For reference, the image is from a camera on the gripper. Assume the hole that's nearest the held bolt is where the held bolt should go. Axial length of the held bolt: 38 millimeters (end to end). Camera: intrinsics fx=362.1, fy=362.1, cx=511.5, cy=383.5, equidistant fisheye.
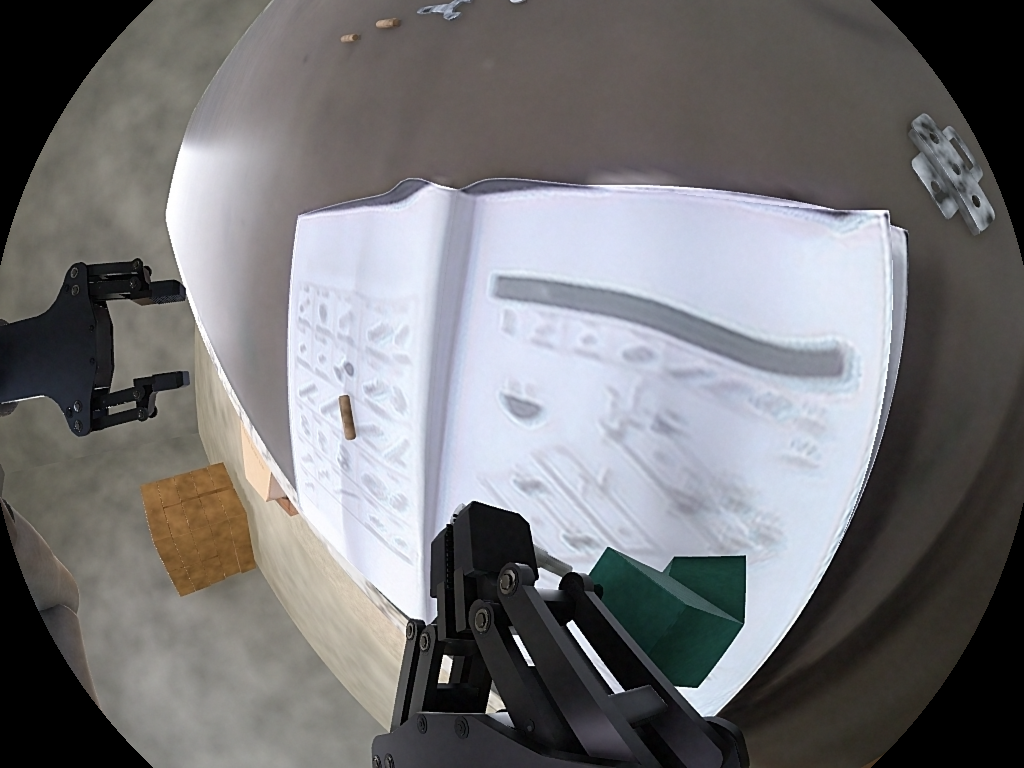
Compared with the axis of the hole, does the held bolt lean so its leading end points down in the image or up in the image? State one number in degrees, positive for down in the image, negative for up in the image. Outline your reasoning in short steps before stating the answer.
Leading end at (567, 571)
30 mm back along its center line: (481, 528)
If it were straight, that would be at (481, 530)
The difference has a component of 2.1 px up in the image
At about 3.73 px/mm, that's 2.1 / 3.73 = 0.6 mm
Its back end leans asin(0.6 / 30) = 1° that way, so its leading end points down in the image
Answer: 1
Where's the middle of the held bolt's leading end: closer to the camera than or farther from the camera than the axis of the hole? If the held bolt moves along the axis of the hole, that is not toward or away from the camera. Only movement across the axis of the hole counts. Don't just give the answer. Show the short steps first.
Leading end at (567, 571), hole at (594, 595)
Gap along the axis ≈ 12.2 mm
Pushed straight in, it lands at (596, 584)
Its miss has a component of 2.4 px farther from the camera
Scale that way ≈ 2.03 px/mm
Offset = 2.4 / 2.03 = 1.2 mm
Answer: farther
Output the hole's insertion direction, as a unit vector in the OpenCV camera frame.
[0.81, 0.56, 0.20]
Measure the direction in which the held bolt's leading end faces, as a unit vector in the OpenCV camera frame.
[0.81, 0.57, 0.18]
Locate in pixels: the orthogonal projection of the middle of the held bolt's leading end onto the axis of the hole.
(564, 583)
